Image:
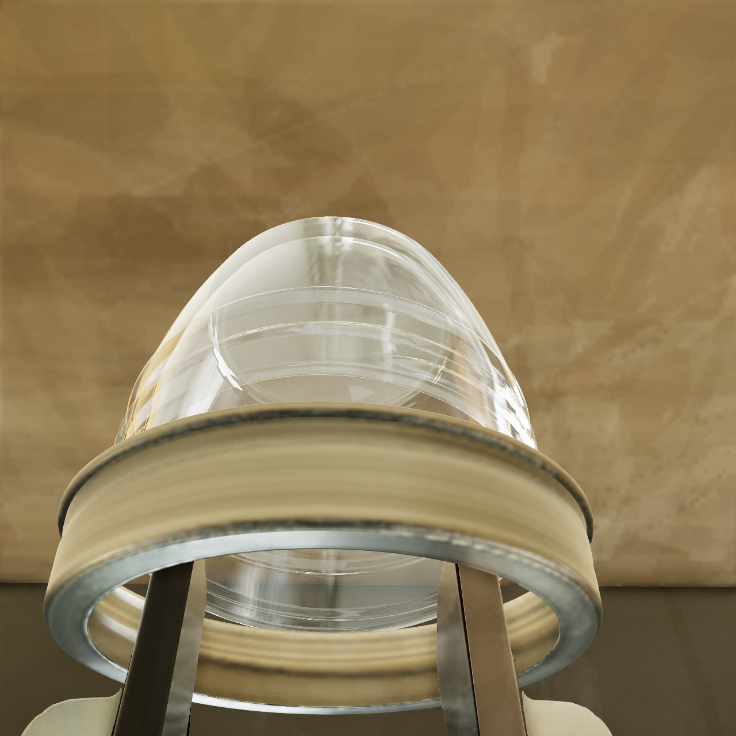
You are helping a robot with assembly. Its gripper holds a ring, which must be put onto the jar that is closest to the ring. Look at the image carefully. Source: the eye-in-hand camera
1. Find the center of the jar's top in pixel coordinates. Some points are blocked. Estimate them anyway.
[326, 525]
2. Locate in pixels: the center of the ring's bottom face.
[329, 547]
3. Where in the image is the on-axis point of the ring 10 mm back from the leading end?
[327, 603]
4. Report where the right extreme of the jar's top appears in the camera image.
[537, 530]
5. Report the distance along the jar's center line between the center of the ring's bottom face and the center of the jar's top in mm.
13.6 mm
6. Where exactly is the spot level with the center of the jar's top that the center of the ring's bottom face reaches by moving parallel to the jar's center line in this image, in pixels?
[331, 486]
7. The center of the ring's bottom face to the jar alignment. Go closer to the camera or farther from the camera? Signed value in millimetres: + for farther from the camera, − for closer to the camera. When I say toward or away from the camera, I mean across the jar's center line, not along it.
11.5
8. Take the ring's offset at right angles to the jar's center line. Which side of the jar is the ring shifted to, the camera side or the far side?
The camera side, 11.5 mm.
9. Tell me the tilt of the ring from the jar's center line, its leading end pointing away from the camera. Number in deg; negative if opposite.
-11
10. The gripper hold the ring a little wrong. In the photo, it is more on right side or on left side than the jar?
Right side
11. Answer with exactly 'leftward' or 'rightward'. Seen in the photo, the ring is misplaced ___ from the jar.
rightward
